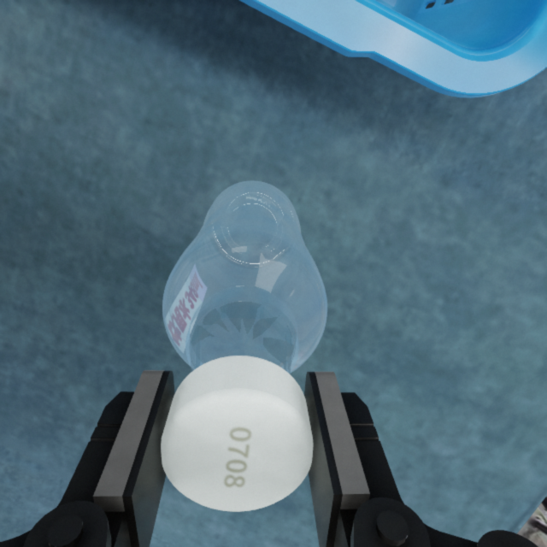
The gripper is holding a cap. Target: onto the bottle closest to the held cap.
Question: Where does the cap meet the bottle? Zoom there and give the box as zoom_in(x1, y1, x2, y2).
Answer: zoom_in(100, 200, 360, 460)
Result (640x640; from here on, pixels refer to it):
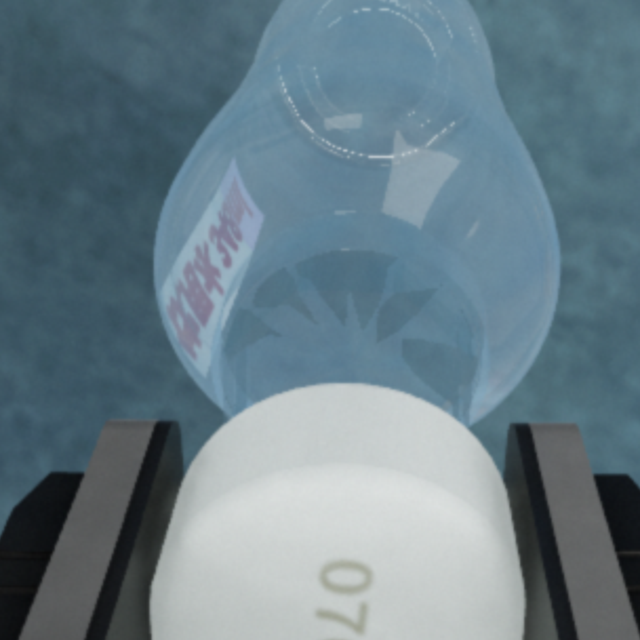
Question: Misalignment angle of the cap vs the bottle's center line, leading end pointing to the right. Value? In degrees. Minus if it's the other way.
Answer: -1
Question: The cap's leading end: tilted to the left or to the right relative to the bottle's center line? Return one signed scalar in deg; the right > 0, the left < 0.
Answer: -1
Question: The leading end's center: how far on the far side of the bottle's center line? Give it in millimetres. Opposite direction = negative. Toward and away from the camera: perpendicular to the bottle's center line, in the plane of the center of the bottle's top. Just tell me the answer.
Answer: +8.8
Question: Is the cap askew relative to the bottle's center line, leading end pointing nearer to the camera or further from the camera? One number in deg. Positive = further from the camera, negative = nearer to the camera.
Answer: 0
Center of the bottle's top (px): (347, 402)
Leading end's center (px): (344, 519)
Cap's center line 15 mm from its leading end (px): (339, 624)
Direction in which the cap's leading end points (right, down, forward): [-0.04, -0.35, 0.94]
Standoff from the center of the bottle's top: 9.4 mm
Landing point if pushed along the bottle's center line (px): (348, 467)
